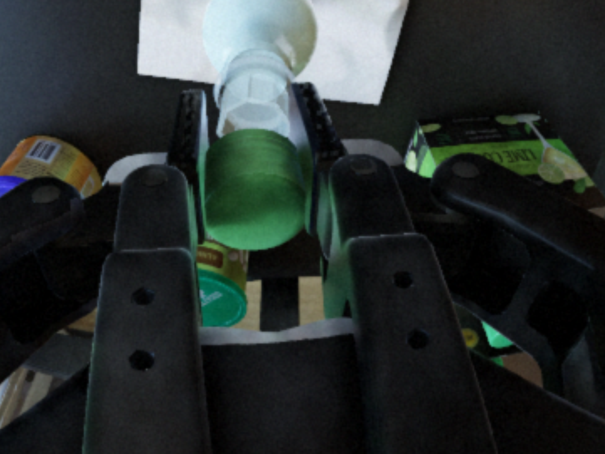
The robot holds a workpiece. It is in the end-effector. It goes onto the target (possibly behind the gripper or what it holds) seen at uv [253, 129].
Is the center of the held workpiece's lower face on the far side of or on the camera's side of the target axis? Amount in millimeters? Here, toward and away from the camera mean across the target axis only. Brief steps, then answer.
Leading end at x=251, y=169, target at x=253, y=129
Gap along the axis ≈ 12.5 mm
Pushed straight on, it lands at x=253, y=140
Its miss has a component of 11.4 px away from the camera
Scale that way ≈ 2.93 px/mm
Offset = 11.4 / 2.93 = 3.9 mm
=> far side, 3.9 mm
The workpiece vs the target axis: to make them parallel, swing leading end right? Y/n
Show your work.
Leading end at x=251, y=169
10 mm back along its center line: x=254, y=195
If it were straight, that would be at x=249, y=196
The difference has a component of 4.0 px right
At about 4.23 px/mm, that's 4.0 / 4.23 = 0.9 mm
Its tail end leans asin(0.9 / 10) = 5° that way, so its leading end points left
=> yes
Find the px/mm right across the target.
3.7
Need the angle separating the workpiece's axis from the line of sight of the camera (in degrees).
39°
